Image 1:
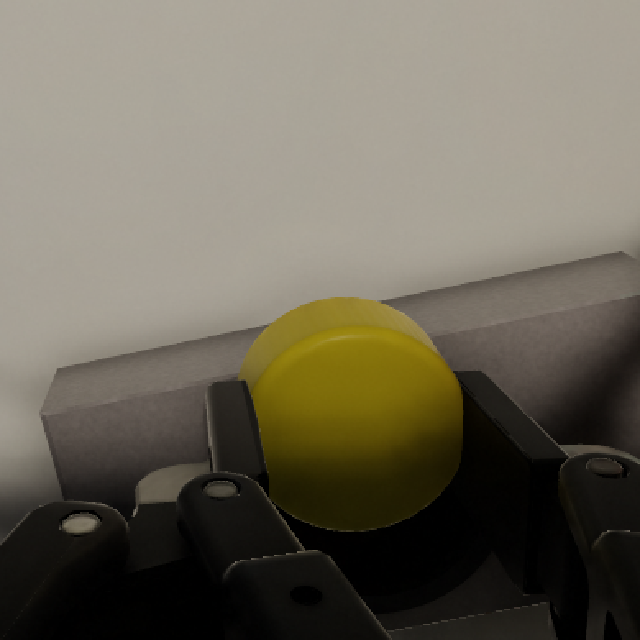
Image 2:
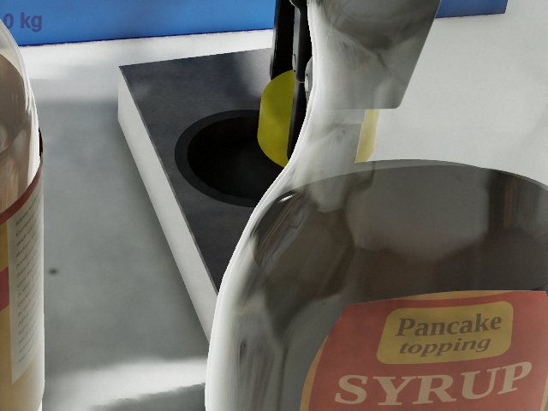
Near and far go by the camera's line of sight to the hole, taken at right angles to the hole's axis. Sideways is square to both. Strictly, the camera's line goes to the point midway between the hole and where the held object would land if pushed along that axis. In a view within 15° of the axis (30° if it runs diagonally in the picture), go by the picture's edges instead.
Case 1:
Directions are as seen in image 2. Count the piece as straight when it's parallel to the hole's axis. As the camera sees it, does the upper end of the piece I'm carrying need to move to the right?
Yes
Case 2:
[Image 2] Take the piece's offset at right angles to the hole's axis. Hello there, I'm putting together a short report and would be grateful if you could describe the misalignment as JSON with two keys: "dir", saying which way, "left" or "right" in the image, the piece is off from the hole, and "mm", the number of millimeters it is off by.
{"dir": "right", "mm": 20.3}
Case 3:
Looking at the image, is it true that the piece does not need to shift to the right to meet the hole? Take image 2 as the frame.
Yes
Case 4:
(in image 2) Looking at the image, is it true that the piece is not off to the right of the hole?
No
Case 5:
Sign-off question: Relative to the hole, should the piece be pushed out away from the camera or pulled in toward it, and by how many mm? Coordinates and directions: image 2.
In toward the camera, 12.1 mm
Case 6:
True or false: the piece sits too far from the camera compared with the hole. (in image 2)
True
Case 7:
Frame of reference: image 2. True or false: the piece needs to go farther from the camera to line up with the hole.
False
